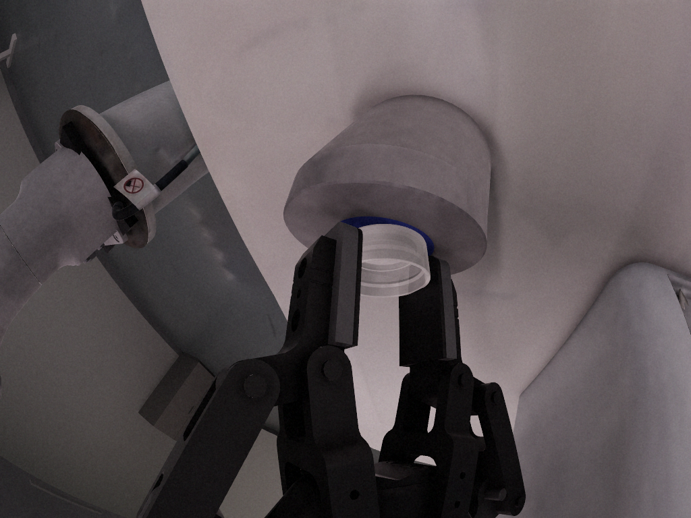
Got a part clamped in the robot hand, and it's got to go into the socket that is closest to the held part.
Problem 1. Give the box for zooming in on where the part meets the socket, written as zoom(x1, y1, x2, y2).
zoom(300, 160, 460, 320)
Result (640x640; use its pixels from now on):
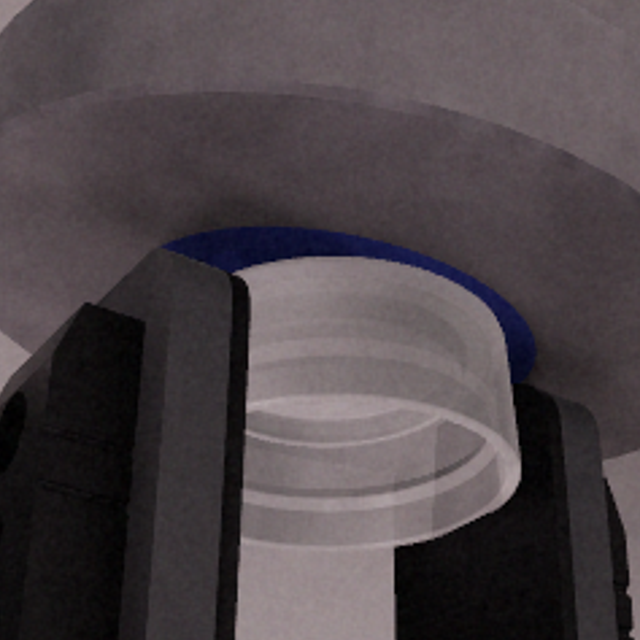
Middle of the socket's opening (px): (329, 332)
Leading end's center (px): (329, 350)
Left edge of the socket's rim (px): (164, 302)
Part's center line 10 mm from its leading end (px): (330, 452)
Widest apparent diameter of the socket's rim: 338 px
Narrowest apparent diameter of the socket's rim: 141 px
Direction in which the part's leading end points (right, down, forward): [0.04, -0.89, 0.46]
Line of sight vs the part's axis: 60°
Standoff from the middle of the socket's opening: 5 mm
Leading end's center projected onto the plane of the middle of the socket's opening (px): (338, 300)
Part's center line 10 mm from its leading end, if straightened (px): (309, 454)
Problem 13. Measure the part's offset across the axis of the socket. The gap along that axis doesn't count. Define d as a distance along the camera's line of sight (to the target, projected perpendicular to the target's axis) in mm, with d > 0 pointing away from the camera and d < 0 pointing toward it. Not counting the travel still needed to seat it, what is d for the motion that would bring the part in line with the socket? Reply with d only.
7
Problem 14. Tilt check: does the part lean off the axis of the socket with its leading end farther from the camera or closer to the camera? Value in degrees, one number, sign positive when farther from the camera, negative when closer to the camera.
7
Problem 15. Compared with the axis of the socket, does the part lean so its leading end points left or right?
Left
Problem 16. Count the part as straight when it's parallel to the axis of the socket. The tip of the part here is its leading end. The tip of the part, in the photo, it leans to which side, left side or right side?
left
